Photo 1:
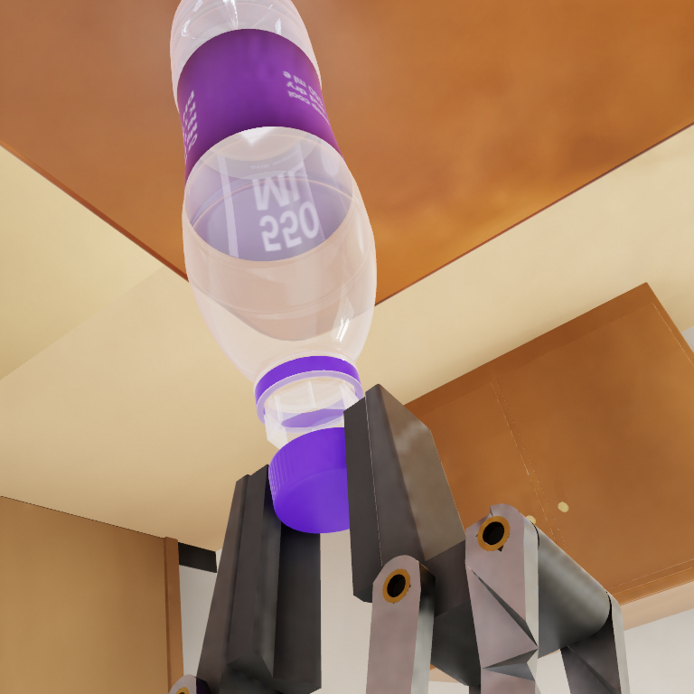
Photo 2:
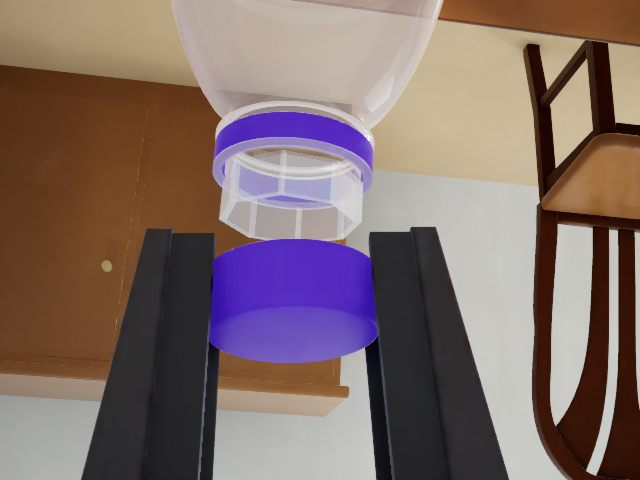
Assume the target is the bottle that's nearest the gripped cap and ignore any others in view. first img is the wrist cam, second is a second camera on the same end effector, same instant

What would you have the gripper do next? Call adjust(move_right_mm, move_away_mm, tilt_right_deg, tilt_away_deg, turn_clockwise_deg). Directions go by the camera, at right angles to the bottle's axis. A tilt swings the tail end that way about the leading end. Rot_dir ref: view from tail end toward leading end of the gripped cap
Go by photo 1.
adjust(-1.5, -0.1, 1, 9, 0)
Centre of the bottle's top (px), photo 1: (316, 431)
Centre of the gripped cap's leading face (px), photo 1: (328, 465)
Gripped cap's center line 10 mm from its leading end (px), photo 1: (334, 496)
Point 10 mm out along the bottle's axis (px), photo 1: (322, 462)
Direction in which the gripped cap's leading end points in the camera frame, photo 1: [-0.18, -0.69, 0.70]
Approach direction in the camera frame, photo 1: [-0.20, -0.78, 0.59]
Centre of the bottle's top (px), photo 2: (289, 220)
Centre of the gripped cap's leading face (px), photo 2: (292, 277)
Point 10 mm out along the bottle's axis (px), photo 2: (286, 270)
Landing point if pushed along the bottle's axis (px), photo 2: (295, 222)
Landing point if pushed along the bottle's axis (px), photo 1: (321, 430)
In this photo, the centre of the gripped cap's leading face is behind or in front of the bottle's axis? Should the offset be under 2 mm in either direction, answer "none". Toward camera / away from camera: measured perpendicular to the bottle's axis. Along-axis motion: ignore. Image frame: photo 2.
none
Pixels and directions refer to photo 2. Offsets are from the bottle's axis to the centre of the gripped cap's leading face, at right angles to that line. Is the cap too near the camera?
No
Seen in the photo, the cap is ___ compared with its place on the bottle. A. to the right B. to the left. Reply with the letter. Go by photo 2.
A
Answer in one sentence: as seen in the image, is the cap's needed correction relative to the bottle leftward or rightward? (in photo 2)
Its needed correction is leftward.
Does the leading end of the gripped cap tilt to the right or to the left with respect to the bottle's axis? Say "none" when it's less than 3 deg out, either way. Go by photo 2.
Left
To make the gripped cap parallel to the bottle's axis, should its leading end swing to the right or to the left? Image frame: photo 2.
Right
